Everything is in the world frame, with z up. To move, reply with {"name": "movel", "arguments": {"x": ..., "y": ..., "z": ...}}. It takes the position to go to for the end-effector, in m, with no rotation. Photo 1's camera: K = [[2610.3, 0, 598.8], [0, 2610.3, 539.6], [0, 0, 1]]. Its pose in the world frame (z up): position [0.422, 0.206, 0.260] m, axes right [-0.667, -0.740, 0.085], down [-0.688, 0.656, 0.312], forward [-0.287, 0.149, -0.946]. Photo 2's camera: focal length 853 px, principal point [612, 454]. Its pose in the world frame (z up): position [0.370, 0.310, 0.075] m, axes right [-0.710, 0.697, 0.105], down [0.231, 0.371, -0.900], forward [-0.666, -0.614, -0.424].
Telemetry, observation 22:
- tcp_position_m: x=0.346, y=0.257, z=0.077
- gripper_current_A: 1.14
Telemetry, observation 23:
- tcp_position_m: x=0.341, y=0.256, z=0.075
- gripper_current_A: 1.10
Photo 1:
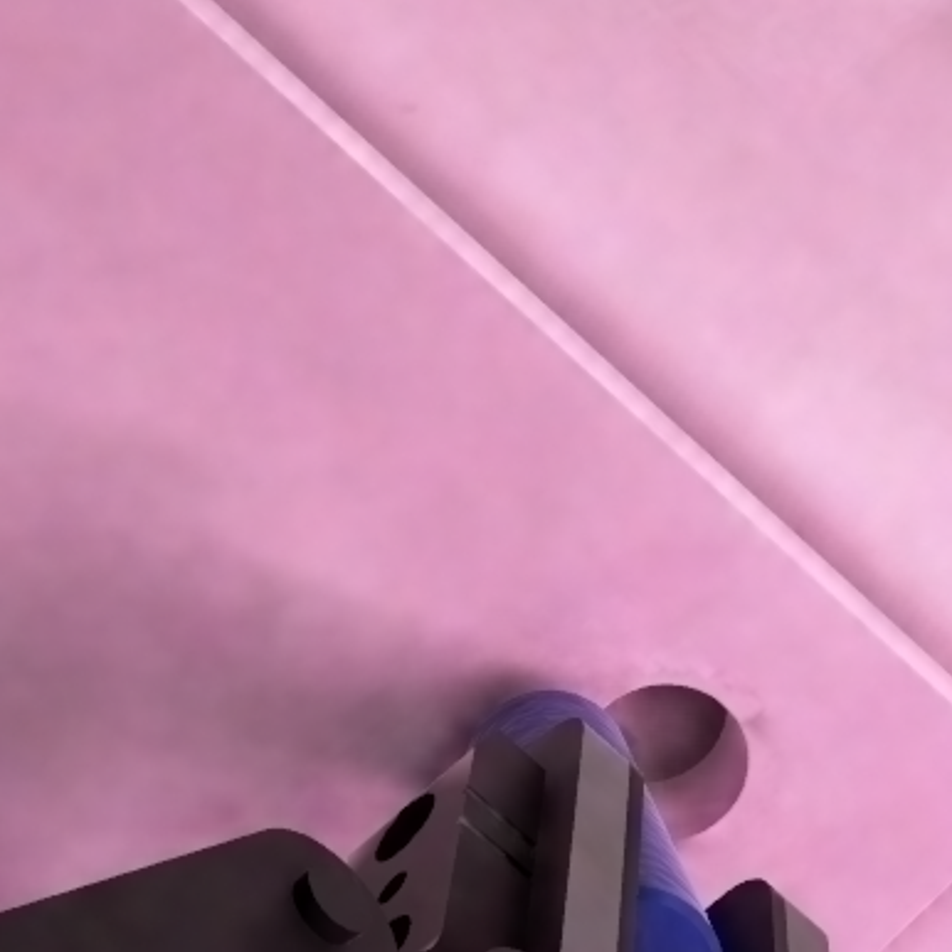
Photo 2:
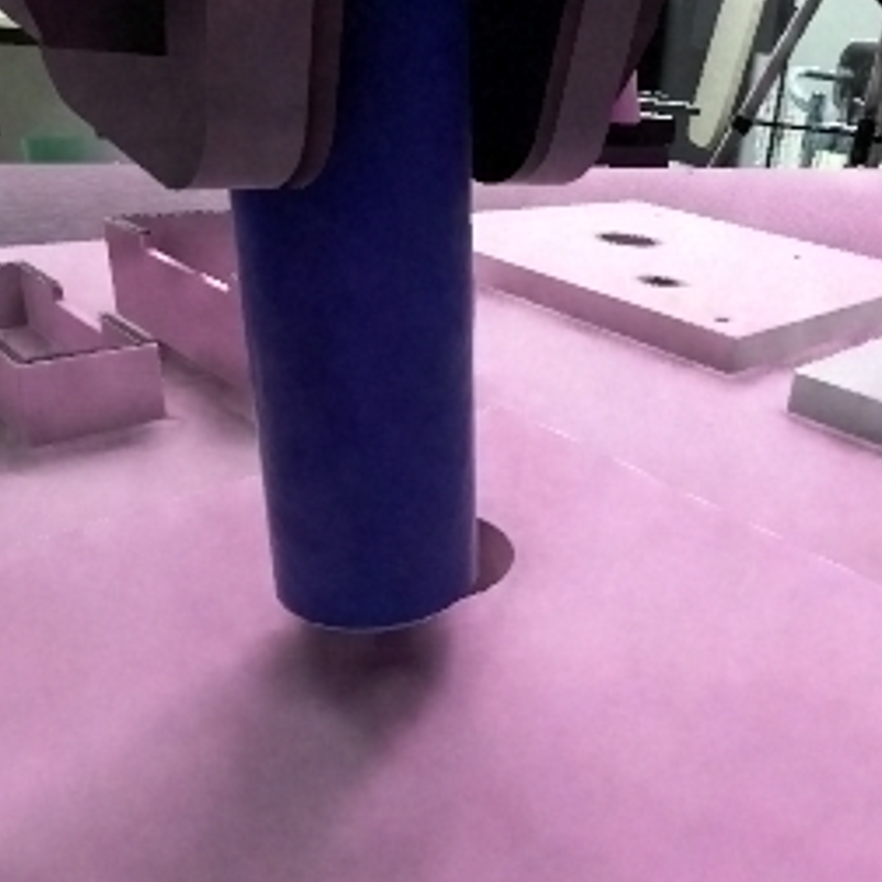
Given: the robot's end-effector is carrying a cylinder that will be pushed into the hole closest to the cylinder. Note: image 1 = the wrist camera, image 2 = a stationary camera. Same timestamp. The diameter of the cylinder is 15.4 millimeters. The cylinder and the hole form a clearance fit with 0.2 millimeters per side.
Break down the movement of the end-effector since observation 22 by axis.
x=-0.005, y=-0.001, z=-0.002
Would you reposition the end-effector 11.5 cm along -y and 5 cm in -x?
{"name": "movel", "arguments": {"x": 0.291, "y": 0.141, "z": 0.075}}
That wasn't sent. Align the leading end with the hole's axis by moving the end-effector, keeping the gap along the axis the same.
{"name": "movel", "arguments": {"x": 0.332, "y": 0.249, "z": 0.075}}
